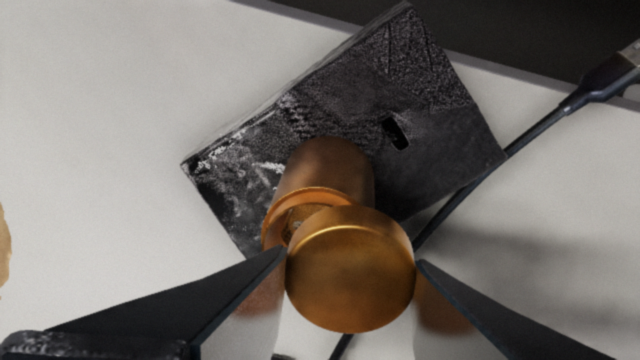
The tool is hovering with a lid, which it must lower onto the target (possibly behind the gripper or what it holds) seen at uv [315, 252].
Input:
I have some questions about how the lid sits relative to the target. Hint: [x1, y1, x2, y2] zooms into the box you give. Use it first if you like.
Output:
[250, 90, 520, 360]
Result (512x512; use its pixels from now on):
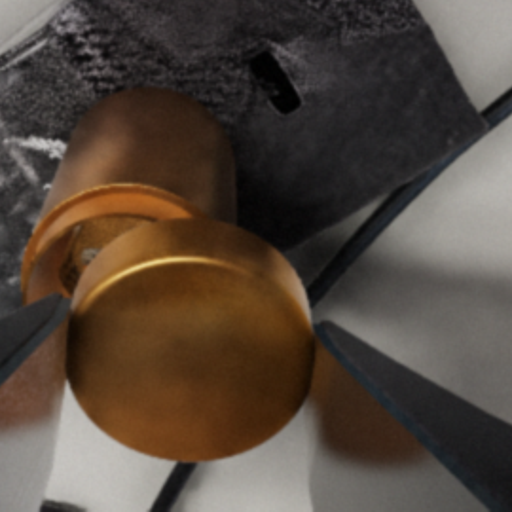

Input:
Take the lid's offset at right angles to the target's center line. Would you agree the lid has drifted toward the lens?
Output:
Yes

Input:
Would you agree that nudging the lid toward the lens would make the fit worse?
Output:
Yes

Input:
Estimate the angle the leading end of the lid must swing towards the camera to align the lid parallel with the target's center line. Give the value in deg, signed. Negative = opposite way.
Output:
-4.4

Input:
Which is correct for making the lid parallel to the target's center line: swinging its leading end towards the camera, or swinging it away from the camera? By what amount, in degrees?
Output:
away, 4.4 degrees

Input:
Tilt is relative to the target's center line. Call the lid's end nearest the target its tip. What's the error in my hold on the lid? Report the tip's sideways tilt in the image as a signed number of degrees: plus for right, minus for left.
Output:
-1.5°

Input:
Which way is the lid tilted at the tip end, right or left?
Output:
Left

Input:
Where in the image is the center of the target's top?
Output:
(124, 308)

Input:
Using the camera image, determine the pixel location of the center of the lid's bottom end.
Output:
(189, 322)

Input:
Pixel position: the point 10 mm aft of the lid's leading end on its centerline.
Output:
(188, 364)

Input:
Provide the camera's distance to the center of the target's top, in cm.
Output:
16.7 cm

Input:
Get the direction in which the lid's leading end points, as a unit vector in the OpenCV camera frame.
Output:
[0.06, -0.43, 0.90]

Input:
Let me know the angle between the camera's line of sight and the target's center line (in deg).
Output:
28.0 degrees

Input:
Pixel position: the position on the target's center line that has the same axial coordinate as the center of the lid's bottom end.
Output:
(120, 331)

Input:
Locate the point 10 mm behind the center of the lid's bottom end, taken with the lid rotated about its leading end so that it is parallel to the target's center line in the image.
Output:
(187, 358)

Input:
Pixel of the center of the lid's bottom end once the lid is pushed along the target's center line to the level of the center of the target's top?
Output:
(191, 299)
